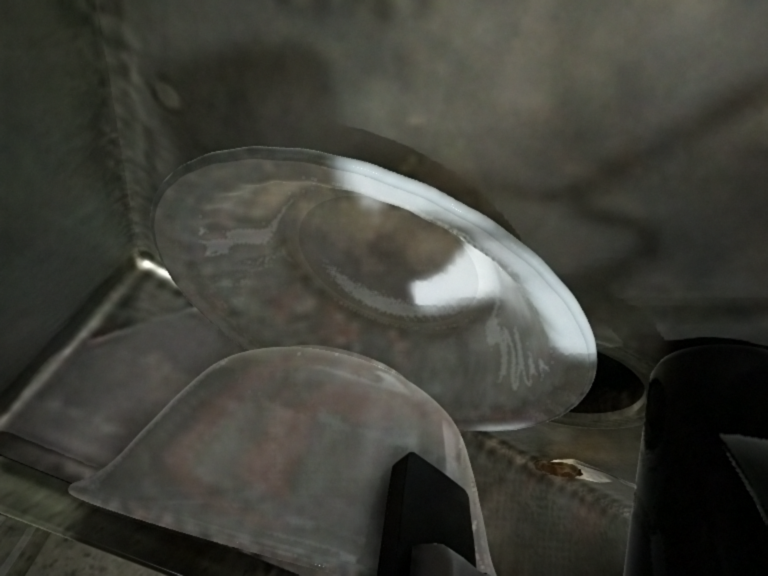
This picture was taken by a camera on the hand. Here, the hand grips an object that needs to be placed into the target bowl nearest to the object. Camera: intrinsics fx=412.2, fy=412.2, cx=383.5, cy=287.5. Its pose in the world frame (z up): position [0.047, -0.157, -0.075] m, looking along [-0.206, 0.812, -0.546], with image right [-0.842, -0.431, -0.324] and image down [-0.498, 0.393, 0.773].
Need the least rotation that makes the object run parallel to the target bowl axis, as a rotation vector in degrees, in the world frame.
[-1, 7, 0]
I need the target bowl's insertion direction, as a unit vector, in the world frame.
[0.00, 0.00, -1.00]
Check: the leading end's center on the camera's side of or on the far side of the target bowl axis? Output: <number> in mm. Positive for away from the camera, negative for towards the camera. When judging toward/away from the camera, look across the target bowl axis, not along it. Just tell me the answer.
11
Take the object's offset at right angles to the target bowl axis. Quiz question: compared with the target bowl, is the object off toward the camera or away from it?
Away from it
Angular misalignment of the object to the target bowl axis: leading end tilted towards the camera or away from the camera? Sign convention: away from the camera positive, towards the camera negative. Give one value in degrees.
-1
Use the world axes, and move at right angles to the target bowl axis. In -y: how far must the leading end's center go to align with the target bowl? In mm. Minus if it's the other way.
11
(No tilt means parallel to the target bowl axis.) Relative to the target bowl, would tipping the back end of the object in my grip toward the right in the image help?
No
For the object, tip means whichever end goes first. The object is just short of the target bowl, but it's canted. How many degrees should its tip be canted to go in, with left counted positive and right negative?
-7°
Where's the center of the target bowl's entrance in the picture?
x=355, y=338
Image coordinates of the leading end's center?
x=344, y=376
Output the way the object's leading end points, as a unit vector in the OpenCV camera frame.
[0.22, -0.82, 0.53]
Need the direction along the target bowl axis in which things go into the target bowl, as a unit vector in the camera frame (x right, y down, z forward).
[0.32, -0.77, 0.55]
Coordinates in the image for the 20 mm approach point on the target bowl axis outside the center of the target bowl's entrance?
x=337, y=380
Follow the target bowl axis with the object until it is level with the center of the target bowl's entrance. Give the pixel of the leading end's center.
x=355, y=350
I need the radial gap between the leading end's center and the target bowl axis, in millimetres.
12 mm
